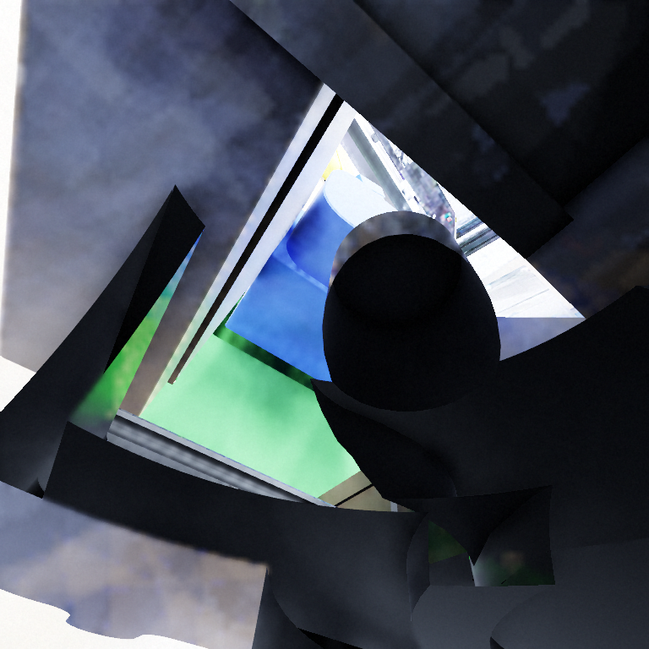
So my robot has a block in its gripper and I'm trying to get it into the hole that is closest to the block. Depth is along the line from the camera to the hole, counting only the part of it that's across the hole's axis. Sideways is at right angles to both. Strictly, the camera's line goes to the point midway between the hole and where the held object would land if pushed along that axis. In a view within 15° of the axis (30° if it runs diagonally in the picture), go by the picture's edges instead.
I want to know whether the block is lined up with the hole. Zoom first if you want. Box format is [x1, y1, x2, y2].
[150, 210, 460, 520]
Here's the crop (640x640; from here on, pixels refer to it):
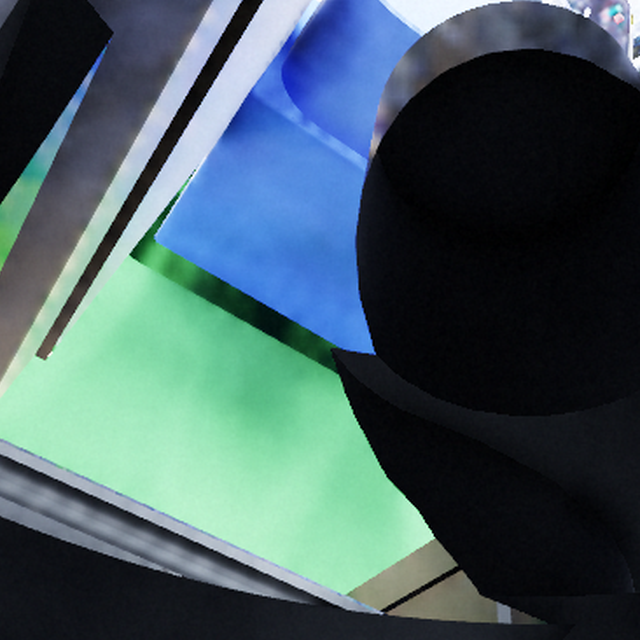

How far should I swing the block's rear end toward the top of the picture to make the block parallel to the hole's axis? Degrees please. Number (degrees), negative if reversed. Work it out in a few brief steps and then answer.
Leading end at (328, 268)
10 mm back along its center line: (355, 242)
If it were straight, that would be at (355, 243)
The difference has a component of 0.8 px toward the top of the picture
At about 5.28 px/mm, that's 0.8 / 5.28 = 0.2 mm
Its rear end leans asin(0.2 / 10) = 1° that way, so its leading end points toward the bottom of the picture
So: -1

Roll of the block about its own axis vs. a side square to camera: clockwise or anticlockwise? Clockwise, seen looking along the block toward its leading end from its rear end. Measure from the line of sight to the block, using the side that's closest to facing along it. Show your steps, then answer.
Across its leading end, its midline runs from (187, 183) to (451, 344)
Square to the camera, that would run from (217, 154) to (438, 383)
So it's rolled about 20° anticlockwise
So: anticlockwise

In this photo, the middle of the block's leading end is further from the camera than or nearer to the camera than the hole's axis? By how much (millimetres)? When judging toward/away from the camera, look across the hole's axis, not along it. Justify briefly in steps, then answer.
Leading end at (328, 268), hole at (316, 279)
Gap along the axis ≈ 2.6 mm
Pushed straight in, it lands at (321, 274)
Its miss has a component of 6.6 px further from the camera
Scale that way ≈ 3.63 px/mm
Offset = 6.6 / 3.63 = 1.8 mm
So: 1.8 mm further

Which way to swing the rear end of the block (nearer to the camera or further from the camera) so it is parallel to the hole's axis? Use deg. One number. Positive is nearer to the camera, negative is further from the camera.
1
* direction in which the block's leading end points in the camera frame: [-0.55, 0.53, 0.65]
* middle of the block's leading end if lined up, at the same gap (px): (323, 273)
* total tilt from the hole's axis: 1°
